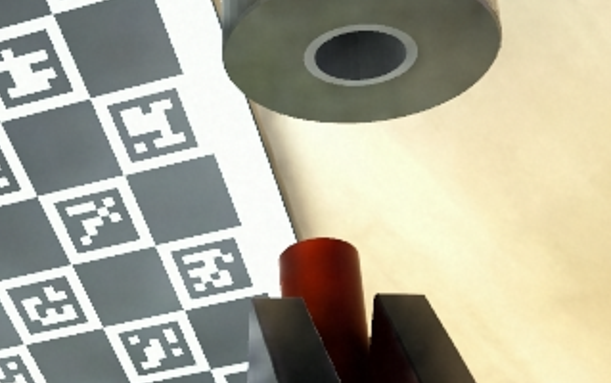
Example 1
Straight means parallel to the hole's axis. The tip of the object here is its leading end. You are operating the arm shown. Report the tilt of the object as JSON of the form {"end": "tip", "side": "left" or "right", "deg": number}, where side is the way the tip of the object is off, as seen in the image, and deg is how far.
{"end": "tip", "side": "left", "deg": 3}
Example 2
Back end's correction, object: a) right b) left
b
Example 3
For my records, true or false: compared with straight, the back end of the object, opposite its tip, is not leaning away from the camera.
True
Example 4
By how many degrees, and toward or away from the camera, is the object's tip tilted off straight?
4 degrees, away from the camera.
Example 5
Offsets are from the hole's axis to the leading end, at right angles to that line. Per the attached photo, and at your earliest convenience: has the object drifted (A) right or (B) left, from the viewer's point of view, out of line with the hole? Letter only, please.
B
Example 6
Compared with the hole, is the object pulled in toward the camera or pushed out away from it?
Pushed out
